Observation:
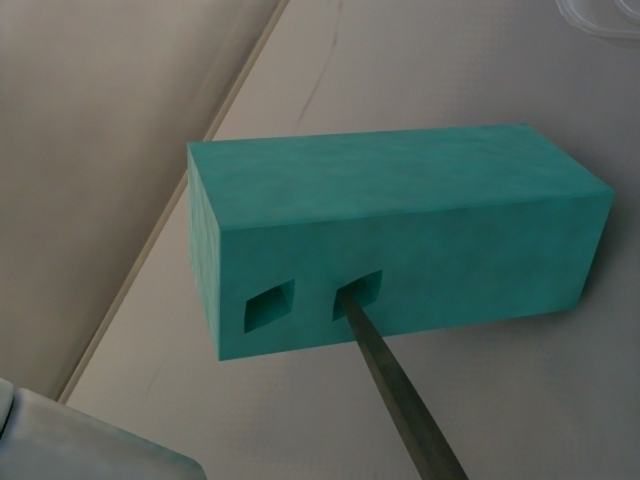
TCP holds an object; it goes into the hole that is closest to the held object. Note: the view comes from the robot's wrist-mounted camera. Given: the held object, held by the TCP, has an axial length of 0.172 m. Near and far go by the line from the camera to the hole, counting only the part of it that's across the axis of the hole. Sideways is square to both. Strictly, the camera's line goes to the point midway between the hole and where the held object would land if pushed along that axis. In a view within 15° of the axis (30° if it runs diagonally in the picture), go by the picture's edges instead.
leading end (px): (342, 292)
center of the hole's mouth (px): (357, 295)
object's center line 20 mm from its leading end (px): (384, 369)
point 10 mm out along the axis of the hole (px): (376, 328)
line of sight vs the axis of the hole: 43°
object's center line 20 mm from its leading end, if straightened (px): (382, 363)
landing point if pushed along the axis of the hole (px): (340, 289)
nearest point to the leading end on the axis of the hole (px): (358, 298)
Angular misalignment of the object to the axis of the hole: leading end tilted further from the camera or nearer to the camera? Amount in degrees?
5° nearer
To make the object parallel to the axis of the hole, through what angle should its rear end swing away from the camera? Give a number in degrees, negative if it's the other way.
-5
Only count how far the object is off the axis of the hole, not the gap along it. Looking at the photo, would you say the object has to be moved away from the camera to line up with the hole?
Yes
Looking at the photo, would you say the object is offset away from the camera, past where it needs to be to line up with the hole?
No
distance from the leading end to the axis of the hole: 4.0 mm
